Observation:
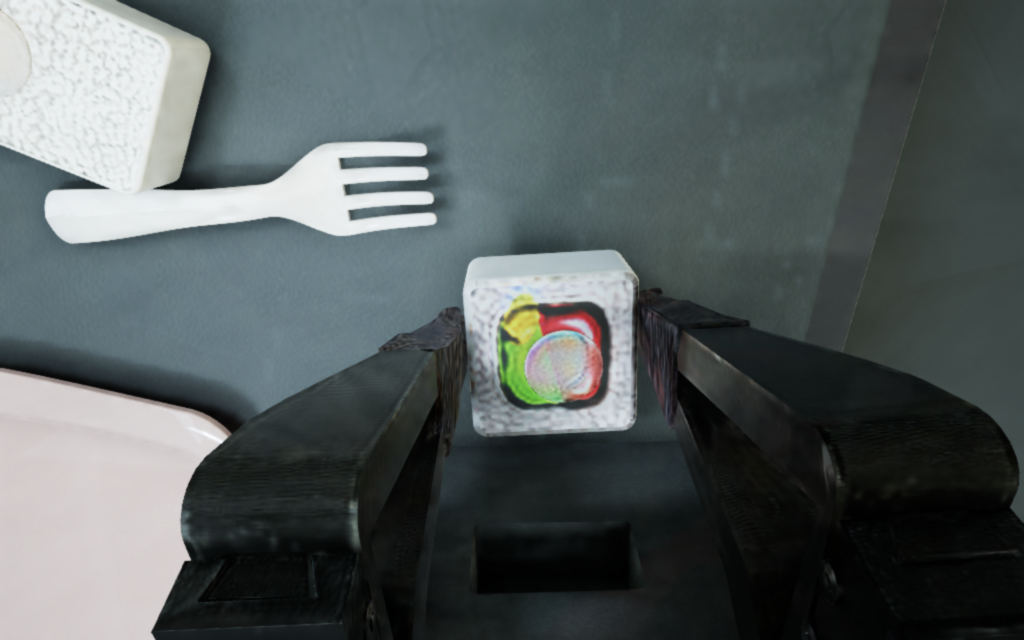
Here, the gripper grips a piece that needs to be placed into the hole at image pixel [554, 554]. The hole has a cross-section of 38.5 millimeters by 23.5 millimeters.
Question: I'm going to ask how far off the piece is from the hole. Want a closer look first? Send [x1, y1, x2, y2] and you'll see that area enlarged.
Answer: [370, 170, 840, 640]
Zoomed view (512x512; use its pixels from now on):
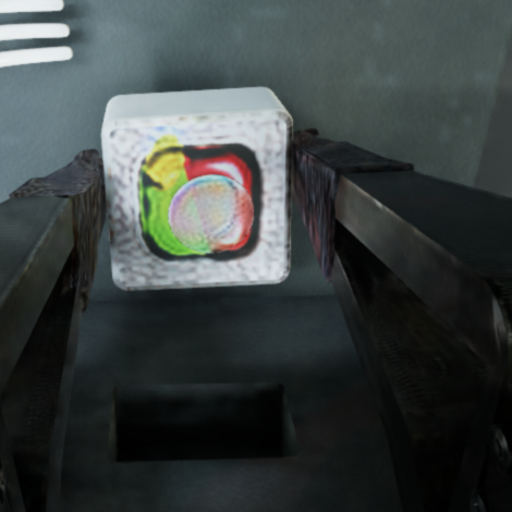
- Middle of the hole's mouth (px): (200, 419)
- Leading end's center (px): (198, 267)
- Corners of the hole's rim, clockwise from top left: (113, 385), (282, 381), (301, 457), (106, 461)
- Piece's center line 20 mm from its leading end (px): (196, 183)
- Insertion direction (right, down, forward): [0.03, 0.93, 0.36]
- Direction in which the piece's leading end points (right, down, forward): [0.04, 0.95, 0.31]
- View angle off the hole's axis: 50°
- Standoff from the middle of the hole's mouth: 26.3 mm
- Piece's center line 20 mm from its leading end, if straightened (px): (197, 185)
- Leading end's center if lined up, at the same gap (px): (199, 312)
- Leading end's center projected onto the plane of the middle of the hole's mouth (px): (199, 365)
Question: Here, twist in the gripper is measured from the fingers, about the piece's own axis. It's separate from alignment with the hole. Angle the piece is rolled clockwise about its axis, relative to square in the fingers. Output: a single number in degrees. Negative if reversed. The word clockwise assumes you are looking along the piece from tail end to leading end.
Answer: -1
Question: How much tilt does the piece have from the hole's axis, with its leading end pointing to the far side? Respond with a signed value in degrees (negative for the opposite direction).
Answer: -3
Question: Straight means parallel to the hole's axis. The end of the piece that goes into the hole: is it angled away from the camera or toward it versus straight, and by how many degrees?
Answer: Toward the camera, 3°
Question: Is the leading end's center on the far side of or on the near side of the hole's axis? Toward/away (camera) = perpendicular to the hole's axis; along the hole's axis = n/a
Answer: Far side
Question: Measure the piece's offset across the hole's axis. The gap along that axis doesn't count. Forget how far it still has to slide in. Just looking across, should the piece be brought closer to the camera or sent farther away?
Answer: closer
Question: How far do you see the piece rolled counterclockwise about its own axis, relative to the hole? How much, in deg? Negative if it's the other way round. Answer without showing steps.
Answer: +1
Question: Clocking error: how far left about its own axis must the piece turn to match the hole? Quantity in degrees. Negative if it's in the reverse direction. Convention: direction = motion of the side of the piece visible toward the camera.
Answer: +1
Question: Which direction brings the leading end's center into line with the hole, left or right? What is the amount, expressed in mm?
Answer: 0.1 mm right
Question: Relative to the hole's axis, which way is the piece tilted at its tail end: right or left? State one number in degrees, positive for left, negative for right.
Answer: +1
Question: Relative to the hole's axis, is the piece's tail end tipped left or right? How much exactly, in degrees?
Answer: 1° left
